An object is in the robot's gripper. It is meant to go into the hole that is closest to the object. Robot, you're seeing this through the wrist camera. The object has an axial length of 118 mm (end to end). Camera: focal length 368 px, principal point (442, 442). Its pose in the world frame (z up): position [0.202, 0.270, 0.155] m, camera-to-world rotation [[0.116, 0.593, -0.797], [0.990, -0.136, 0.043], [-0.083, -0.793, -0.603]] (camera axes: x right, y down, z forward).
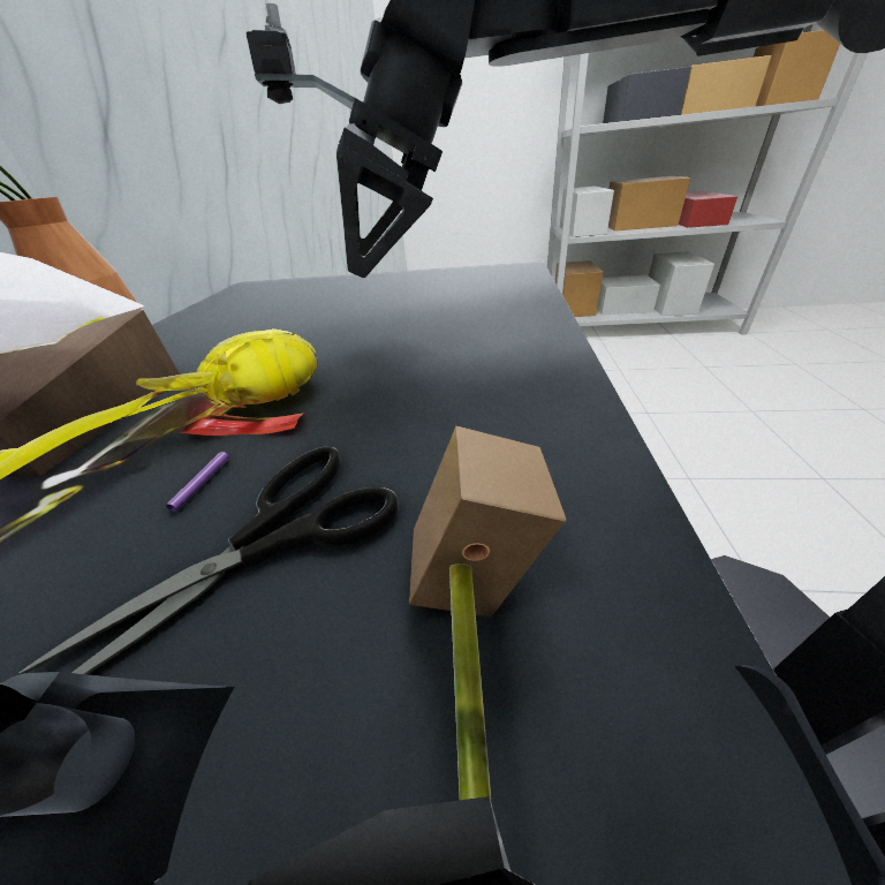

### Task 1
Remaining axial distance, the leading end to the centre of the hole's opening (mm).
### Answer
3.6 mm
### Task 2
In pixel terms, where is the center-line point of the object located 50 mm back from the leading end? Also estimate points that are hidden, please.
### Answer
(470, 752)
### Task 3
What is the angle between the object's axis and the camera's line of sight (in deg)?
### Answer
63°
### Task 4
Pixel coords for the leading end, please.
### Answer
(460, 565)
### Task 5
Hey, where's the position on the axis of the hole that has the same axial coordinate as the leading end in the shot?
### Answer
(476, 561)
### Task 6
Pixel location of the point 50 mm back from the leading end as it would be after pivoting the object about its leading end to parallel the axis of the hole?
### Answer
(471, 747)
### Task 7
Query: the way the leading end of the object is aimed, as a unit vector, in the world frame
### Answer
[-0.99, 0.11, 0.13]
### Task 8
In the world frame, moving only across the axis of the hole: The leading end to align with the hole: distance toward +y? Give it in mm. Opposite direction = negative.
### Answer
5.8
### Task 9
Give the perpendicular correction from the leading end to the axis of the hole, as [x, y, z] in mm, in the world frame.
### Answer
[0.6, 5.8, 1.7]
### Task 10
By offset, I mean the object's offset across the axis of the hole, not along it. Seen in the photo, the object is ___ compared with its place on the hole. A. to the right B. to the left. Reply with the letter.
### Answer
B
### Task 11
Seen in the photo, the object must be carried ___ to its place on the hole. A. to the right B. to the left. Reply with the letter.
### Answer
A
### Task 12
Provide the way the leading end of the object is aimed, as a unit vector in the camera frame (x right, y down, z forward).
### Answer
[-0.02, -0.70, 0.71]
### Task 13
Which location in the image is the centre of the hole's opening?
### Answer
(476, 552)
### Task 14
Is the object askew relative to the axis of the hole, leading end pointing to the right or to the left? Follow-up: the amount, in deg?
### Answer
Right, 1°
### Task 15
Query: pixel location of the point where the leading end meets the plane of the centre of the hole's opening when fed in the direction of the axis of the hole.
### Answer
(459, 556)
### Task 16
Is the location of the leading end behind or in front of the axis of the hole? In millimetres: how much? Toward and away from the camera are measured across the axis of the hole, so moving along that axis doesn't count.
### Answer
Behind, 1.7 mm
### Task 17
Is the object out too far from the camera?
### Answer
Yes
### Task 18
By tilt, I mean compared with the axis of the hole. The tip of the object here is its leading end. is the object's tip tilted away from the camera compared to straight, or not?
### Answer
no
